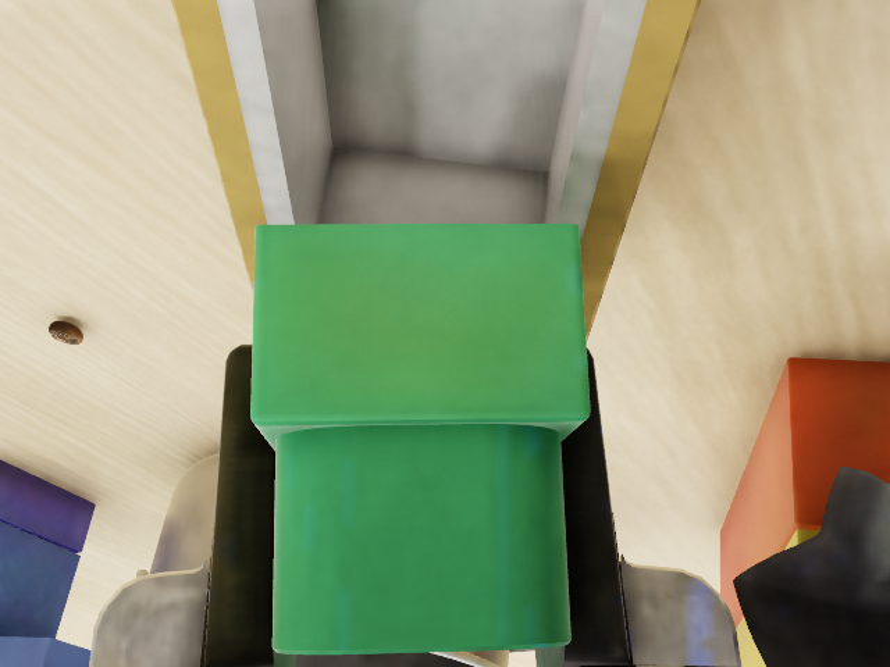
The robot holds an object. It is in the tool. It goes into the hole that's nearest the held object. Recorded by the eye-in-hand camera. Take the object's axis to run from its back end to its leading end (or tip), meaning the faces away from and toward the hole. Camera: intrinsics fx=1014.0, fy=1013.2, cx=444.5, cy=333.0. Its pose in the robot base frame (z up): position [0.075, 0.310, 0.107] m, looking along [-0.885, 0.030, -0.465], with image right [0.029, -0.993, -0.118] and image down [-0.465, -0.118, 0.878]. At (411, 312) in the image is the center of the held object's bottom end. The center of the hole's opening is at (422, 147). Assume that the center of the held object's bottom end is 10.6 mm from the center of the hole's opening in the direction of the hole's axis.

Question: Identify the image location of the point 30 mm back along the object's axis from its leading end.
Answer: (415, 558)

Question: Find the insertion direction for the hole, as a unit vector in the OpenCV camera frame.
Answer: [0.12, -0.88, 0.46]

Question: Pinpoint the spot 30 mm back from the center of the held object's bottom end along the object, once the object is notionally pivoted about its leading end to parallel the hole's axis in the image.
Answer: (374, 547)

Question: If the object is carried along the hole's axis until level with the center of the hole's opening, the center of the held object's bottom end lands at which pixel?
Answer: (422, 242)

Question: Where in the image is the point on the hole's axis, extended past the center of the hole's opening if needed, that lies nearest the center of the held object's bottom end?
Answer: (409, 225)

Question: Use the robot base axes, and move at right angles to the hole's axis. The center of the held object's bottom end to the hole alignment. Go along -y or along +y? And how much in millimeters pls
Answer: +y, 0.2 mm

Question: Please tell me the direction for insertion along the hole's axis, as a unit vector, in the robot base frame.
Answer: [0.00, 0.00, -1.00]

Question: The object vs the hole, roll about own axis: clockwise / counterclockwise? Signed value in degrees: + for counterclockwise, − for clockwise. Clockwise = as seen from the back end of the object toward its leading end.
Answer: -2.2

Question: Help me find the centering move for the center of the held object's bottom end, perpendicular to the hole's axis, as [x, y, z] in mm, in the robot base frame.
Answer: [19.5, 0.2, 0.0]

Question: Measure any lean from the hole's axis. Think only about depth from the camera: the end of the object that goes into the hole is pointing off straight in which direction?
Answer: Toward the camera

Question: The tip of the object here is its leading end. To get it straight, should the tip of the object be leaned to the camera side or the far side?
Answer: Lean it 12.7° to the far side.

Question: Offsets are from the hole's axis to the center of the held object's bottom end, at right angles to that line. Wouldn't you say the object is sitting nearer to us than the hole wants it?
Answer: No

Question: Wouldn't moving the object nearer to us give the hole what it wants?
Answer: Yes

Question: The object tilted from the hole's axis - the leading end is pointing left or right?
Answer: Left

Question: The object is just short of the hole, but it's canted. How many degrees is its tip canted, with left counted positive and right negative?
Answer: +9.4°

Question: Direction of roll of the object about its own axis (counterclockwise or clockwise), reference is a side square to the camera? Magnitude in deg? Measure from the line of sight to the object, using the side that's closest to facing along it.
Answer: Clockwise, 1.6°
